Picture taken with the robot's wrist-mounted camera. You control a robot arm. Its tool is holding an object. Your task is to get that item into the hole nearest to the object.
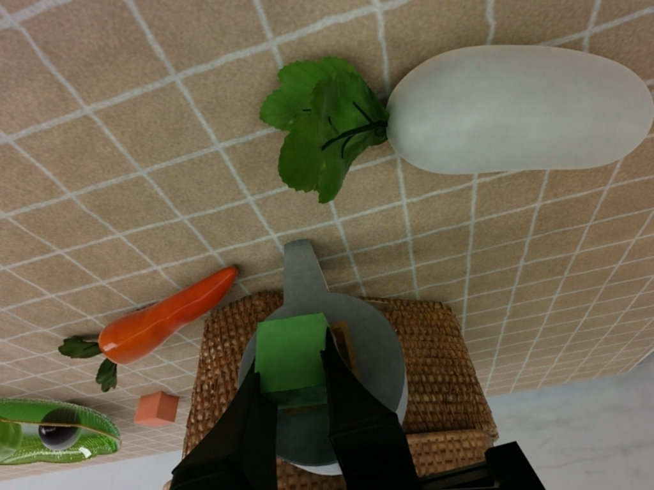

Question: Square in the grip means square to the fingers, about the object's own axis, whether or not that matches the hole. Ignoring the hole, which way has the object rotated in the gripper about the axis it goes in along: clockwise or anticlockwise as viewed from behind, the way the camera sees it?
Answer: clockwise

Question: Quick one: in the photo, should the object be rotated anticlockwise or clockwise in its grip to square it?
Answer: It should be rotated anticlockwise in its grip.

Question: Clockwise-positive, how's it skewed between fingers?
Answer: +7°

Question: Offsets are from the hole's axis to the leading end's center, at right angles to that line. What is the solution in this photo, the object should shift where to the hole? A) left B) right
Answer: B

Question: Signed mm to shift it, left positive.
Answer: -4.7 mm

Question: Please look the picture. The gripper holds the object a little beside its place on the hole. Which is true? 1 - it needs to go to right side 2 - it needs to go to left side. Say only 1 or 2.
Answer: 1

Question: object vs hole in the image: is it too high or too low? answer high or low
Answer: low

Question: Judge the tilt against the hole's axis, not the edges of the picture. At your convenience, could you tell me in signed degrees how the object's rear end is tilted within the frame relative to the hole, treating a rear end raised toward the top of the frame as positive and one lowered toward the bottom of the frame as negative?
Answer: -2°

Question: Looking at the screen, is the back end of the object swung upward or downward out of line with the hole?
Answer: downward

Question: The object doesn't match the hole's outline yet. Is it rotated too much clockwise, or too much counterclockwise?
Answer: It's rotated too much clockwise.

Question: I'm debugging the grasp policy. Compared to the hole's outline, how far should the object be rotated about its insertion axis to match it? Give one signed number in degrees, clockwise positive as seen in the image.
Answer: -7°
